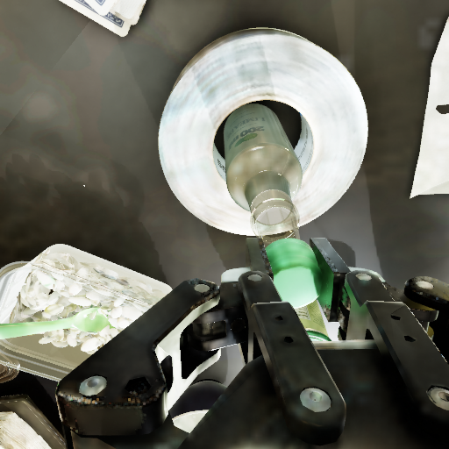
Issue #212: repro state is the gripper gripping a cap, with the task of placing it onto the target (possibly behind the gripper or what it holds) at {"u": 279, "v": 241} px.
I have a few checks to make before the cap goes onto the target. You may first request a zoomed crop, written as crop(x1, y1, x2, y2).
crop(250, 200, 350, 300)
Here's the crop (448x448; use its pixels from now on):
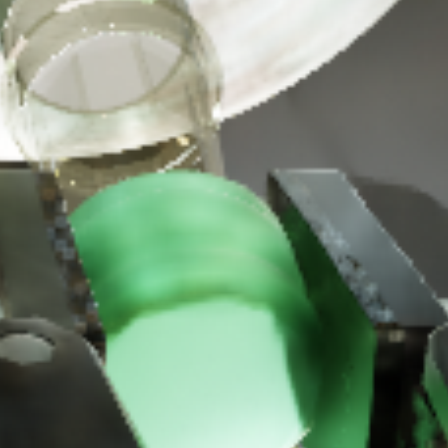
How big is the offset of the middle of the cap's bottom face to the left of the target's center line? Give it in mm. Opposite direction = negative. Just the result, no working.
-0.7
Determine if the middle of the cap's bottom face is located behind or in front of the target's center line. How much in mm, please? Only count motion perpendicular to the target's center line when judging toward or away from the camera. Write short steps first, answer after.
Leading end at (164, 271), target at (134, 184)
Gap along the axis ≈ 11.3 mm
Pushed straight on, it lands at (147, 205)
Its miss has a component of 23.8 px away from the viewer
Scale that way ≈ 7.46 px/mm
Offset = 23.8 / 7.46 = 3.2 mm
Answer: Behind, 3.2 mm
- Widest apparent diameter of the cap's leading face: 250 px
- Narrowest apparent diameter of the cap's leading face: 193 px
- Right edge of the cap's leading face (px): (287, 241)
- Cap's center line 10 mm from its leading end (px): (181, 335)
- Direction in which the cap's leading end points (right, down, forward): [-0.03, -0.53, 0.85]
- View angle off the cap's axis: 39°
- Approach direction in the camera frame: [-0.02, -0.54, 0.84]
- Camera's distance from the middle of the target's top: 17.6 cm
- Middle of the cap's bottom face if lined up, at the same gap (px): (151, 249)
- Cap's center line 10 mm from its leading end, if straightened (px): (181, 336)
